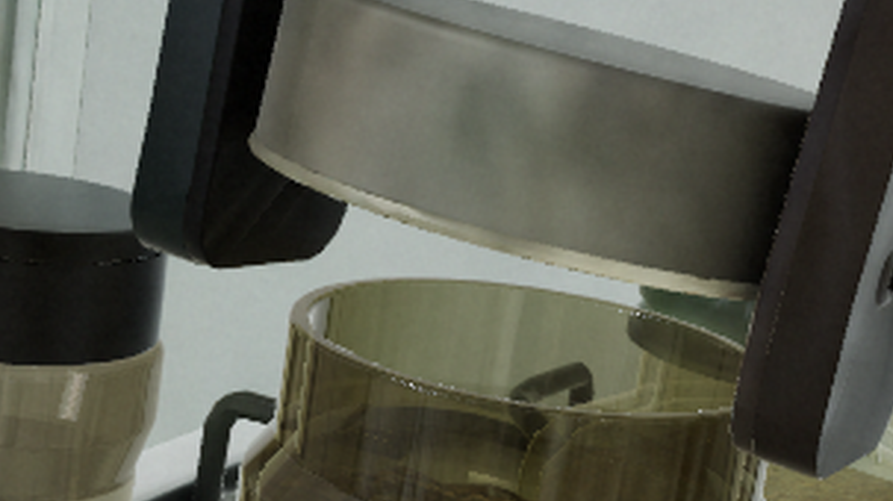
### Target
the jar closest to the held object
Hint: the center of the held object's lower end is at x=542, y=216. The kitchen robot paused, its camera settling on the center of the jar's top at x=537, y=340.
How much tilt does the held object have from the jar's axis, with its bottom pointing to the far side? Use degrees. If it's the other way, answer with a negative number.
-3

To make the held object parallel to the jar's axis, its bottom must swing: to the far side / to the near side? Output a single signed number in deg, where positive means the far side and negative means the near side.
3

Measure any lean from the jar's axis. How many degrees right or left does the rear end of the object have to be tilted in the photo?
5° left.

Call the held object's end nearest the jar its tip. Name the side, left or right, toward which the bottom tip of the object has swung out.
left

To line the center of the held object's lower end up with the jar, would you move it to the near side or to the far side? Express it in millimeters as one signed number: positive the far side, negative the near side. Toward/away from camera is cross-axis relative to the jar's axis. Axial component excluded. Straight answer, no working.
4

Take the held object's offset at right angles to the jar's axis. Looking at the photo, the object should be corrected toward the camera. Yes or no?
No
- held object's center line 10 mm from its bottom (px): x=575, y=87
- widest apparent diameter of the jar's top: 502 px
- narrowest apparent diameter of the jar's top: 123 px
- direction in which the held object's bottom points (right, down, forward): [-0.25, 0.95, 0.19]
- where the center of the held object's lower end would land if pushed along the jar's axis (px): x=521, y=351
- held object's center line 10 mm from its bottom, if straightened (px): x=563, y=85
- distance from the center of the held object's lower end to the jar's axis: 4 mm
